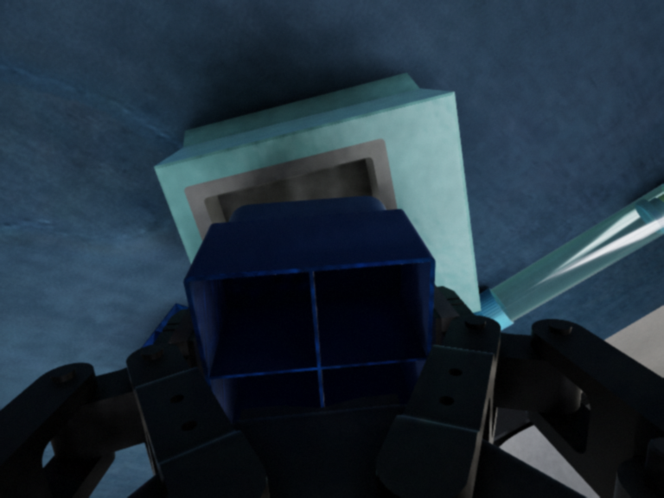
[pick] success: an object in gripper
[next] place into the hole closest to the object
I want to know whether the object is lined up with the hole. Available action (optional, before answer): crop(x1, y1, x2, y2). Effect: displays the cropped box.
crop(140, 90, 470, 420)
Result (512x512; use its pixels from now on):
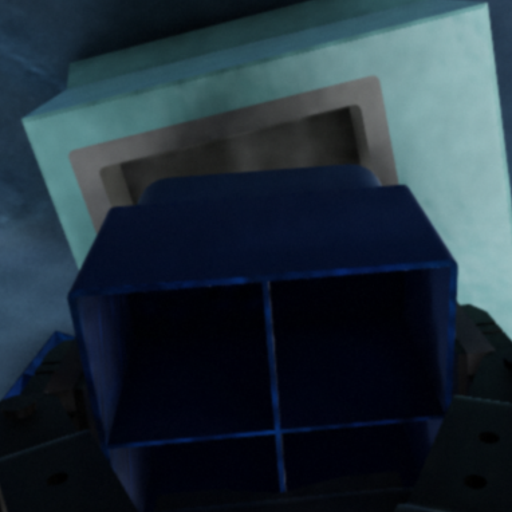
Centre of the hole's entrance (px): [261, 257]
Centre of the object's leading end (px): [267, 281]
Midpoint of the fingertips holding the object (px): [272, 342]
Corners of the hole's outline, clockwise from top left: [97, 168], [359, 103], [405, 334], [175, 391]
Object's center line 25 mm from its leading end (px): [271, 331]
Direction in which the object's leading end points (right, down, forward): [-0.07, -0.41, 0.91]
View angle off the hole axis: 22°
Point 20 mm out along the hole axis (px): [264, 288]
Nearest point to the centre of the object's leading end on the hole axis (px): [262, 263]
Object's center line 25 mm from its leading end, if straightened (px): [272, 326]
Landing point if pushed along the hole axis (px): [266, 274]

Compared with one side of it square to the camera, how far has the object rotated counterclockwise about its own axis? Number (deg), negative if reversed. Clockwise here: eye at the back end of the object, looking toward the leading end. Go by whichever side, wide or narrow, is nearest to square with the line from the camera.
1

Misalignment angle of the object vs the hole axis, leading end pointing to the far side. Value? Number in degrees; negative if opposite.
-3

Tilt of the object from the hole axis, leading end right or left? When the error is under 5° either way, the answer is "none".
none

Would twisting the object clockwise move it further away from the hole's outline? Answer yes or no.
Yes

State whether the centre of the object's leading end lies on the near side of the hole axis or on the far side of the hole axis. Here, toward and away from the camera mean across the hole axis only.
Far side
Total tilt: 3°
